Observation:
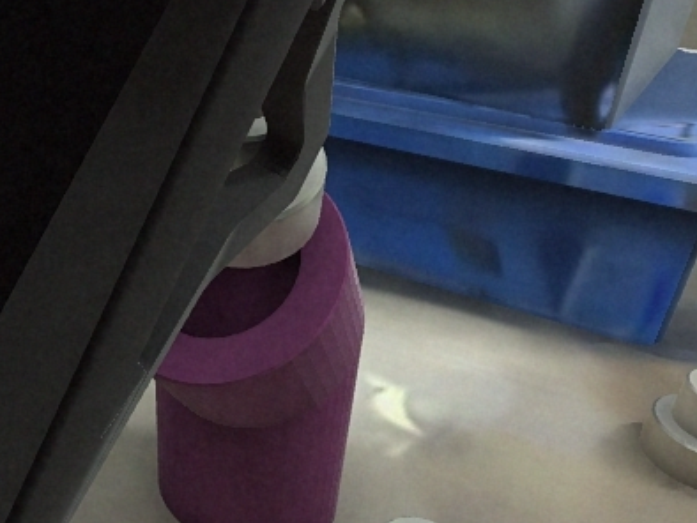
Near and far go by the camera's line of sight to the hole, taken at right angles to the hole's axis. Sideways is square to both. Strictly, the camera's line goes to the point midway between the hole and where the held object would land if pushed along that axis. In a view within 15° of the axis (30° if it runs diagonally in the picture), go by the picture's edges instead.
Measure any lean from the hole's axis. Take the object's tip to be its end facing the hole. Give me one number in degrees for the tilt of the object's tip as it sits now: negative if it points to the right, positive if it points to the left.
+17°
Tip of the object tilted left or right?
Left
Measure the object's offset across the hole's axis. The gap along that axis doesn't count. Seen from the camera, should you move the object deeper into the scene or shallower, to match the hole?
Shallower
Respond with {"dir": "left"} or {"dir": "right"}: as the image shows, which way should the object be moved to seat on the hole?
{"dir": "left"}
